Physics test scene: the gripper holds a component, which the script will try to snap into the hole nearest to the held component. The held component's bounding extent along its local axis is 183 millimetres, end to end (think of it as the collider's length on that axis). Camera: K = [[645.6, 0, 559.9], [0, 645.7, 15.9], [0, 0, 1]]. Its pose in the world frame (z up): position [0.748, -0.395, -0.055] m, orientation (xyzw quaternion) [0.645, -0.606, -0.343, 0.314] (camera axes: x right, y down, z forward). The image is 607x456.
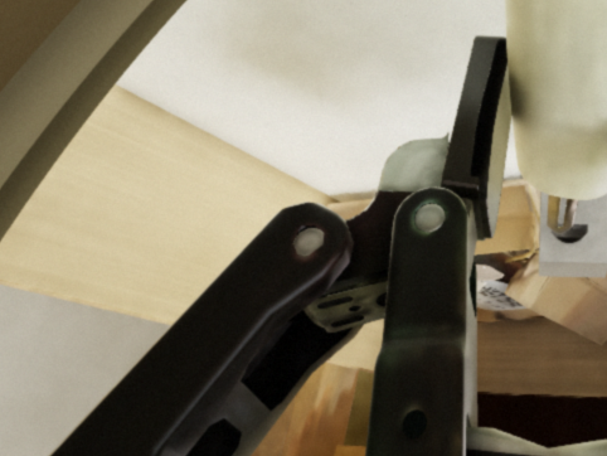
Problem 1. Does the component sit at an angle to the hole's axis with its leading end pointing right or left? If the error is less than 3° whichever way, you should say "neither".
neither
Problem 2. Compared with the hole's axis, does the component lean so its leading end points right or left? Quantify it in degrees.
Left, 1°
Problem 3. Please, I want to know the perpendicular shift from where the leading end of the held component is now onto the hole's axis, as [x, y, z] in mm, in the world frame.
[0.0, -4.0, -2.7]
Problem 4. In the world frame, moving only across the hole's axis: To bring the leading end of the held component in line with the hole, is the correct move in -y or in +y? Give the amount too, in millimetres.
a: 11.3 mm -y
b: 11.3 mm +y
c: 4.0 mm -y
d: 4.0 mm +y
c
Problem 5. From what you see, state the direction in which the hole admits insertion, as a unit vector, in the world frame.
[-1.00, 0.00, 0.00]
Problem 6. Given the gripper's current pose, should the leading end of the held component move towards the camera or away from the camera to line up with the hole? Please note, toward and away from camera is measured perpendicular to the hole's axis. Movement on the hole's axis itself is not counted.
Away
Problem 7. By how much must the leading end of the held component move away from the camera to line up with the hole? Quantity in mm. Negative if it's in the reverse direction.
2.9
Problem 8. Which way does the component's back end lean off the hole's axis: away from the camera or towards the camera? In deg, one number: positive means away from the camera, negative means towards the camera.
-1
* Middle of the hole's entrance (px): [569, 233]
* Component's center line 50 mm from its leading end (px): [565, 190]
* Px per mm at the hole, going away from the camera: 2.6
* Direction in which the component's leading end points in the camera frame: [-0.04, 0.55, 0.84]
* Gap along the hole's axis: 9.3 mm
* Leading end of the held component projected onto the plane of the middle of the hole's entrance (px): [558, 239]
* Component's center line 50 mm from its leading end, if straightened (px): [563, 186]
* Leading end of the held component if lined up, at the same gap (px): [570, 226]
